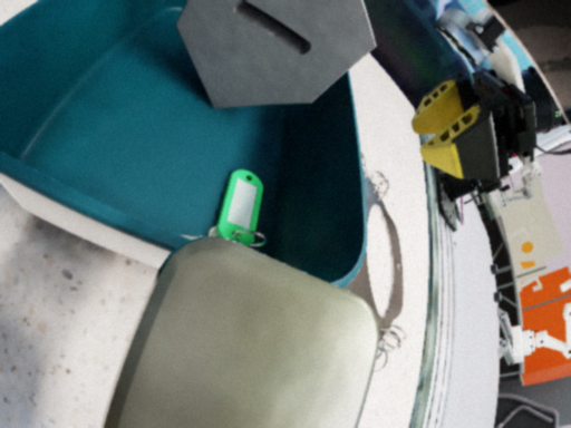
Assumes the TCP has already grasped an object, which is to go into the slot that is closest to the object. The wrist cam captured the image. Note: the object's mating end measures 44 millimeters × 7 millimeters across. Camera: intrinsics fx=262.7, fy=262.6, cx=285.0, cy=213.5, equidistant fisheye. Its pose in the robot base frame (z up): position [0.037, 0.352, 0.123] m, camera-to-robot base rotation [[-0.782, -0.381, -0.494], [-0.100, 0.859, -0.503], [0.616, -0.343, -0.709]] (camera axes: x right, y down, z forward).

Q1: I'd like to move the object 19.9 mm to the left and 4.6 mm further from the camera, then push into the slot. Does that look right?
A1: No. Tilt the object's back end 11° to the right, pivoting on its leading end. Turn it 12° clockwise, as seen from its back end. Then make that move, and push it straight in.

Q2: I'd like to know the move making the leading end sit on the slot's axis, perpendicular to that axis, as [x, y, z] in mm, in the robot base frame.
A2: [15.8, 0.0, -12.9]

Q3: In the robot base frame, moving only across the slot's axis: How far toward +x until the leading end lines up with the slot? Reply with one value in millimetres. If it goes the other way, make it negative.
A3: 15.8

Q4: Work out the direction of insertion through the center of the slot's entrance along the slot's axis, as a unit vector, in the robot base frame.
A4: [0.00, -1.00, 0.00]
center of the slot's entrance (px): [273, 27]
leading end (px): [295, 270]
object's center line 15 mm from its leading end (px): [271, 347]
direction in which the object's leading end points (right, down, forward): [0.29, -0.82, 0.49]
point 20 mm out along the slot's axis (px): [267, 40]
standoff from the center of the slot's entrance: 121.1 mm
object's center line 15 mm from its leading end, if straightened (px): [287, 351]
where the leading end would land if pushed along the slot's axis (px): [313, 28]
